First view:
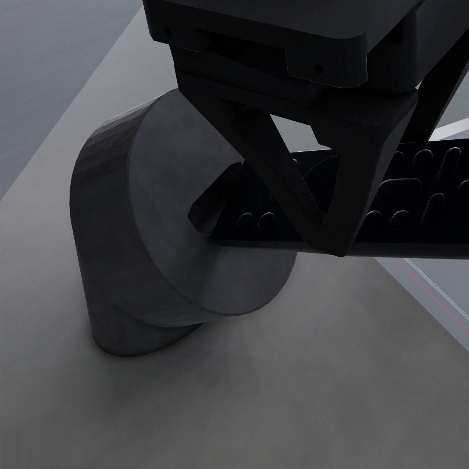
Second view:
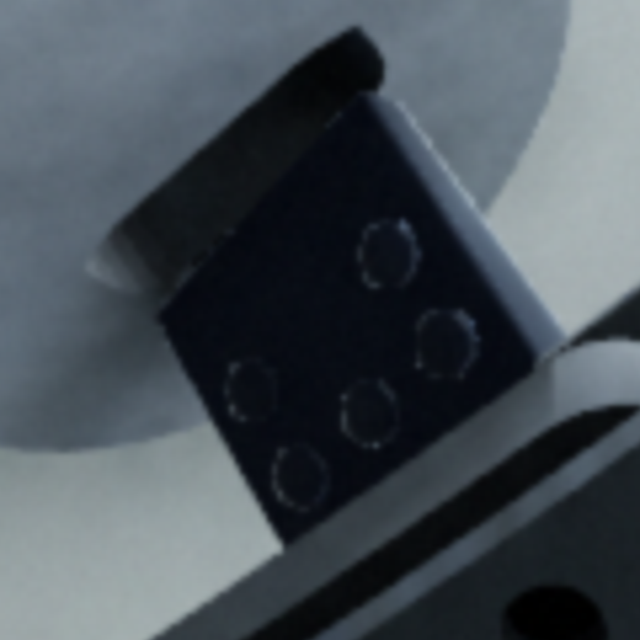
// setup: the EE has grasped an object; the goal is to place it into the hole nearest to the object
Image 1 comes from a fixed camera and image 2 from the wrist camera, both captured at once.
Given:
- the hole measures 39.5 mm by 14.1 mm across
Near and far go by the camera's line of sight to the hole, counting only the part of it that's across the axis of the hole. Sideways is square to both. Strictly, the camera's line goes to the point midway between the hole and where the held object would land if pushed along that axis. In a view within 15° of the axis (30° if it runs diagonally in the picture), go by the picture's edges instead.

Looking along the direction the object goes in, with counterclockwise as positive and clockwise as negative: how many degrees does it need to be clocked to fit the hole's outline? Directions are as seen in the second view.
-23.3°

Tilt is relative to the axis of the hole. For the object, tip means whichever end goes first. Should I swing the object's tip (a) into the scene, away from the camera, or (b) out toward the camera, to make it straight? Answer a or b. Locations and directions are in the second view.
a

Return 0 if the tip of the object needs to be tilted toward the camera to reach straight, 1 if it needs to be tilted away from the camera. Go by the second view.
1

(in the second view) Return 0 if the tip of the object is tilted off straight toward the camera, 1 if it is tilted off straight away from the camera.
0

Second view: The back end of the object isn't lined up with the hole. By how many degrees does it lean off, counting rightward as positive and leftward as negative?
-5.8°

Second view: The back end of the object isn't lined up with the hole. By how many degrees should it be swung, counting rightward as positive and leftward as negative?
+5.8°

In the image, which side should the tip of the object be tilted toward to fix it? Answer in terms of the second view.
Left

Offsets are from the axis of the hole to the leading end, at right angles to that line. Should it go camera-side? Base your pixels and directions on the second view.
Yes.

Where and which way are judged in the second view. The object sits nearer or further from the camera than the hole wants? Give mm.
Further, 3.1 mm.

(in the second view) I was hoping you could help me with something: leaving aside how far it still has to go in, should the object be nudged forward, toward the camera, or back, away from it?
forward
